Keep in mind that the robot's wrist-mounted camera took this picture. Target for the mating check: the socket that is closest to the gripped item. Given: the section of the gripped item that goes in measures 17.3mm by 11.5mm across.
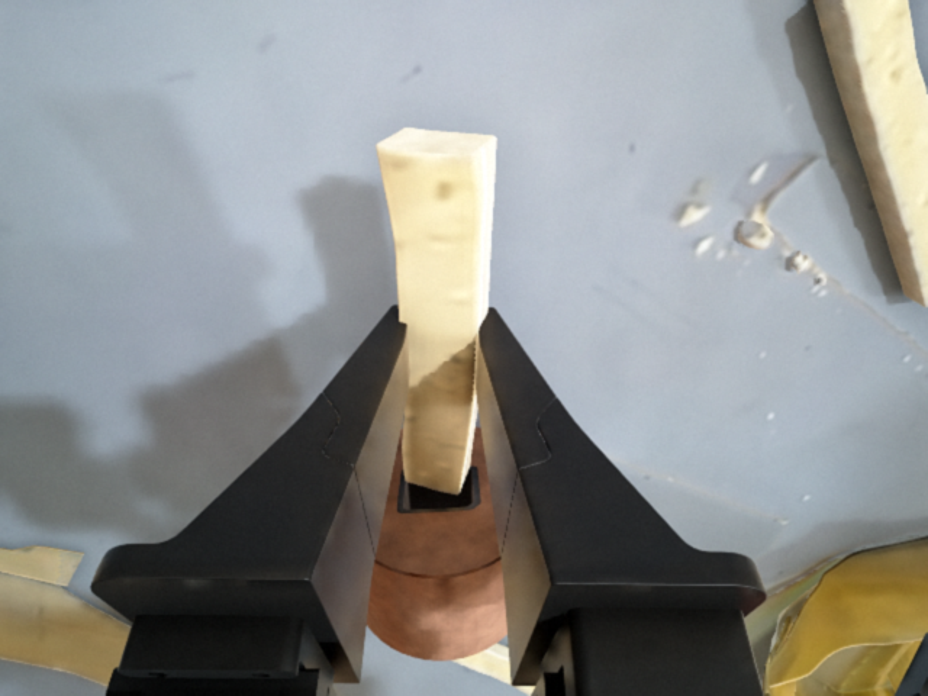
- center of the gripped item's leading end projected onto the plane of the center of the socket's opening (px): (438, 486)
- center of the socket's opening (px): (438, 488)

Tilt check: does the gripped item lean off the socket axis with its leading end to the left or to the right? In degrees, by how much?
1° left

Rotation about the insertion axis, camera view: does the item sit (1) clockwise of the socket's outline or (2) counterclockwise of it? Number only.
1

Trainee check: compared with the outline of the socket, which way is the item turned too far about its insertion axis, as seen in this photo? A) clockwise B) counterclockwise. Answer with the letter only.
A

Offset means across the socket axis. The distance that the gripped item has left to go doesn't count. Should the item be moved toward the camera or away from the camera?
toward the camera
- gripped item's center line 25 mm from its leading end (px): (437, 418)
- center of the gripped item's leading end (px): (438, 474)
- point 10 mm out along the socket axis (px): (437, 464)

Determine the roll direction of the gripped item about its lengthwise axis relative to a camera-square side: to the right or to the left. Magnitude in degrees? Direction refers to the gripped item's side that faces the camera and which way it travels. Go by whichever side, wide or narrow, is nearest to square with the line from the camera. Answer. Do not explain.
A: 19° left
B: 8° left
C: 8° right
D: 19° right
A

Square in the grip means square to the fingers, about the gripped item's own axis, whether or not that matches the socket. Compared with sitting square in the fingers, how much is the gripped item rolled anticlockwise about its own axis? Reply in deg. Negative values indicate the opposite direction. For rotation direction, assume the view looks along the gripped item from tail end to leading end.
-17

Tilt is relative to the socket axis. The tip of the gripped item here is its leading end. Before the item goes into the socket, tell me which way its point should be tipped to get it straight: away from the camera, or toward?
Toward

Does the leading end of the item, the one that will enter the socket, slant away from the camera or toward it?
away
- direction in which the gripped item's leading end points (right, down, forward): [-0.03, 0.71, 0.70]
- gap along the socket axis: 5 mm
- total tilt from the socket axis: 9°
